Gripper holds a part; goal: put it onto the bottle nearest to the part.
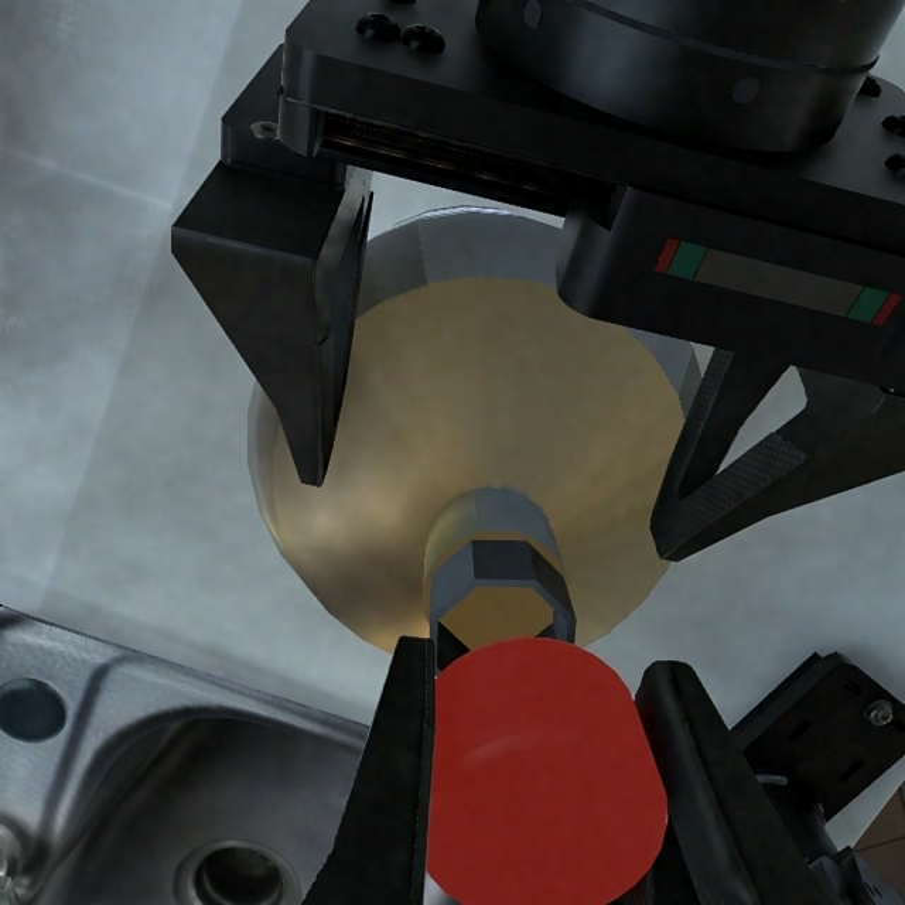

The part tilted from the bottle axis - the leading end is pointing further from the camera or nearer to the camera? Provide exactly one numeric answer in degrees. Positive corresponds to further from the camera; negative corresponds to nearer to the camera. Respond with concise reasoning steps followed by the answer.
If it were straight, the part would be seen about 37° from end-on
It's seen about 41° from end-on
Its tail end leans 41 - 37 = 4° further from the camera, so its leading end points nearer to the camera
=> -4
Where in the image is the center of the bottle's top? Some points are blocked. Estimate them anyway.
[502, 645]
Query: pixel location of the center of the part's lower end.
[524, 723]
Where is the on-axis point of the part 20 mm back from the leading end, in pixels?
[541, 836]
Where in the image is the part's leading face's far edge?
[535, 806]
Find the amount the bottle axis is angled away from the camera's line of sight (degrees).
32°
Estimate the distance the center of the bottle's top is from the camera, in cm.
14.2 cm
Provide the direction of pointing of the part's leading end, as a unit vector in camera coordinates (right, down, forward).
[-0.02, -0.37, 0.93]
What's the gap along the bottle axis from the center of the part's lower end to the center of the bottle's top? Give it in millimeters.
21.4 mm
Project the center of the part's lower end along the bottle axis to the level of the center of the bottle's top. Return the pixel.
[512, 645]
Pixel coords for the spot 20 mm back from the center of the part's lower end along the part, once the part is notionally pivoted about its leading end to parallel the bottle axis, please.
[540, 827]
